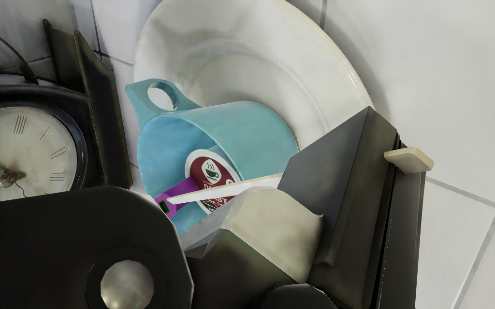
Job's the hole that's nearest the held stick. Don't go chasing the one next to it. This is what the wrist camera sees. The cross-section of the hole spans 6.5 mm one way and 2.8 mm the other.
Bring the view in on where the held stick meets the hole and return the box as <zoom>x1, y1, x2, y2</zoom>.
<zoom>130, 140, 230, 240</zoom>
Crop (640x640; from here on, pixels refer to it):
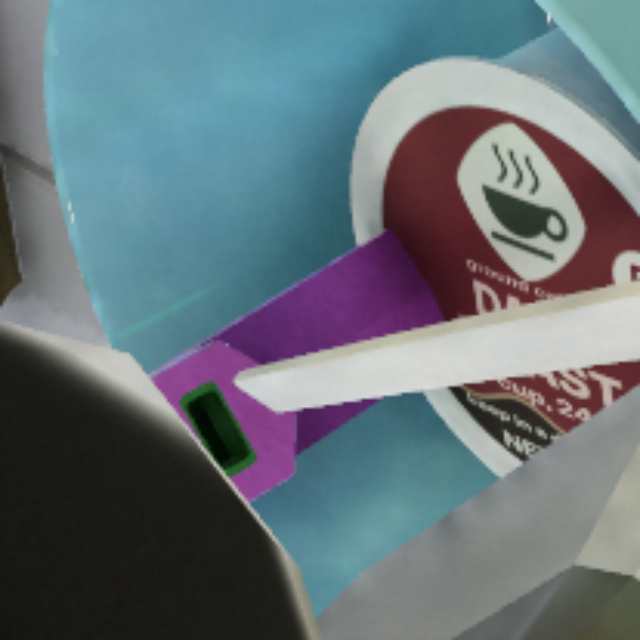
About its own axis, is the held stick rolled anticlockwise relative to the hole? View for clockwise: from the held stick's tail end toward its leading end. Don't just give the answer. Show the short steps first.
Across its leading end, its midline runs from (255, 398) to (263, 385)
Matched to the hole, that would run from (252, 395) to (265, 388)
So it's rolled about 27° anticlockwise
Final answer: Yes
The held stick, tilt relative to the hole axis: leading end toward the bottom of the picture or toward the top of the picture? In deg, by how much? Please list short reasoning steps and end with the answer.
Leading end at (259, 391)
50 mm back along its center line: (415, 365)
If it were straight, that would be at (390, 355)
The difference has a component of 10.0 px toward the bottom of the picture
At about 15.07 px/mm, that's 10.0 / 15.07 = 0.7 mm
Its tail end leans asin(0.7 / 50) = 1° that way, so its leading end points toward the top of the picture
Final answer: Up, 1°
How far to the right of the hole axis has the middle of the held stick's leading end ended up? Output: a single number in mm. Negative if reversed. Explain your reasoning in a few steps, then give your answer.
Leading end at (259, 391), hole at (218, 429)
Gap along the axis ≈ 2.6 mm
Pushed straight in, it lands at (254, 393)
Its miss has a component of 34.4 px to the right
Scale that way ≈ 11.9 px/mm
Offset = 34.4 / 11.9 = 2.9 mm
Final answer: 2.9
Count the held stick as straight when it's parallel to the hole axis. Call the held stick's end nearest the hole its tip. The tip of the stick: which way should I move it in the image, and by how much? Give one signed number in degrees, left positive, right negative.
-2°
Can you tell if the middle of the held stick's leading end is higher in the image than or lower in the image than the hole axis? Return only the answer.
Higher
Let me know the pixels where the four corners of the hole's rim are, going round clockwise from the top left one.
(184, 404), (214, 387), (252, 455), (222, 472)
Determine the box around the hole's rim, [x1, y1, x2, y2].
[184, 387, 252, 472]
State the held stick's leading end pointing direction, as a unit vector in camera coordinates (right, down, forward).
[-0.38, 0.14, 0.92]
